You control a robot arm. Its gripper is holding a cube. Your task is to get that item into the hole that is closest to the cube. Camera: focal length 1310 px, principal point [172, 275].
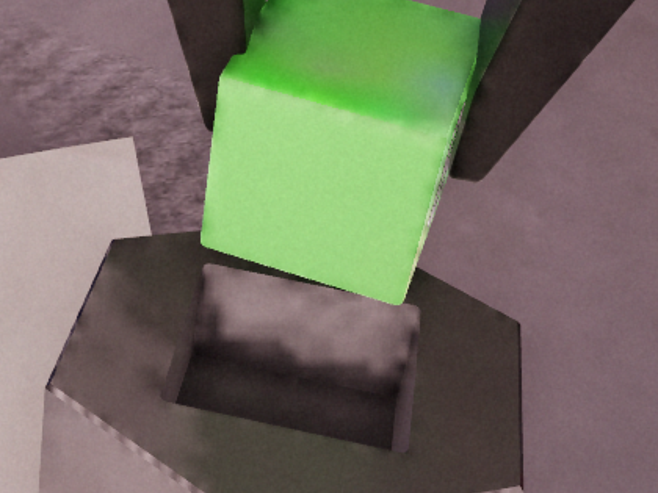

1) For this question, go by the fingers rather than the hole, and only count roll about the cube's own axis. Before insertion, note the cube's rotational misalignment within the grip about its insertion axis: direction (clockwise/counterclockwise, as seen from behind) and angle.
Clockwise, 8°

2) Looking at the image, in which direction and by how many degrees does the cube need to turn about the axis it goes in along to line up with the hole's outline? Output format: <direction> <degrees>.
counterclockwise 8

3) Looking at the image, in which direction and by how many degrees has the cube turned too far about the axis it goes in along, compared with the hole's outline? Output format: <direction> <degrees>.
clockwise 8

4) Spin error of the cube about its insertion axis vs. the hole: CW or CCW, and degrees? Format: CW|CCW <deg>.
CW 8

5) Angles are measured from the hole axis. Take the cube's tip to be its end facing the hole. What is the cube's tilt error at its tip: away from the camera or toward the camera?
The tip is off by 8° away from the camera.

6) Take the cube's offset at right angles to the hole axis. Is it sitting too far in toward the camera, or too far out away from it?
Too far out away from it
